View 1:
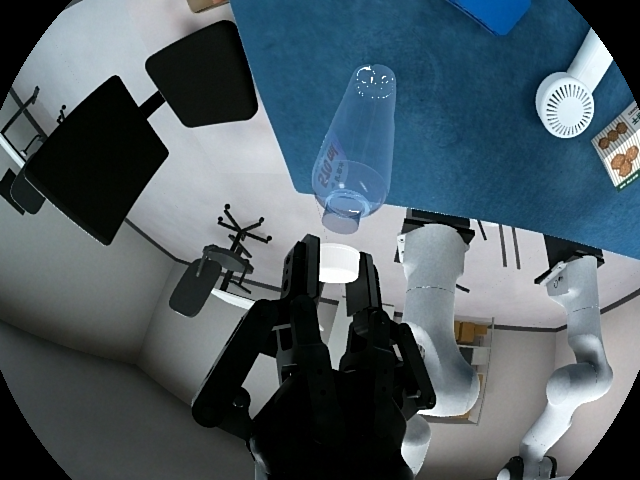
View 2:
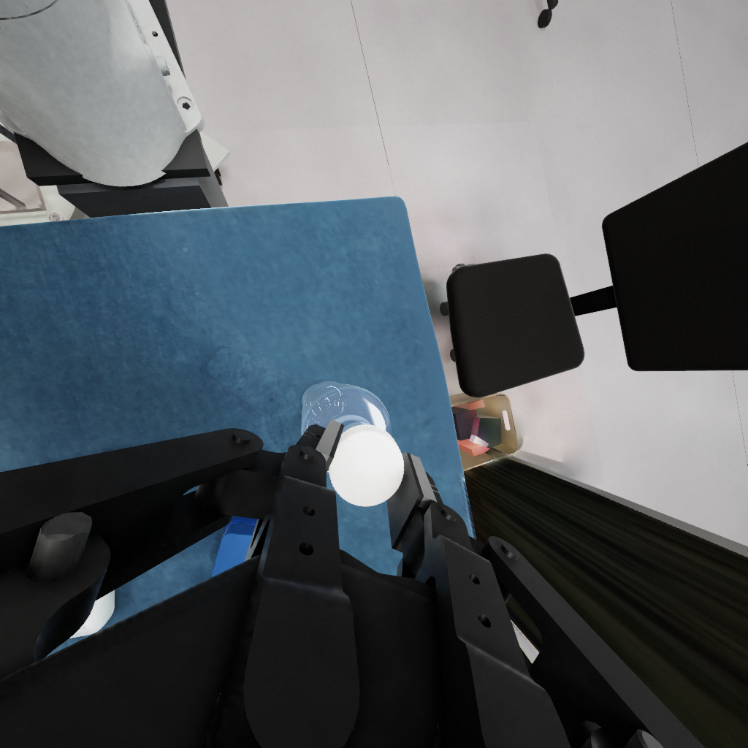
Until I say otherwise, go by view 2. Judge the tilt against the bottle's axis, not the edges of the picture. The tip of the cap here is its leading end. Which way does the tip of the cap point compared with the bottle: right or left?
Right
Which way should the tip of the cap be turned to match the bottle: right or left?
Left
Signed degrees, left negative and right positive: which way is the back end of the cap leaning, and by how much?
-10°
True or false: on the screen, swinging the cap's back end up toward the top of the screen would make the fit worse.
True
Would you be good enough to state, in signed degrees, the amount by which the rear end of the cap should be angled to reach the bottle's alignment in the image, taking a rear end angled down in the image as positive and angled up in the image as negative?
+3°
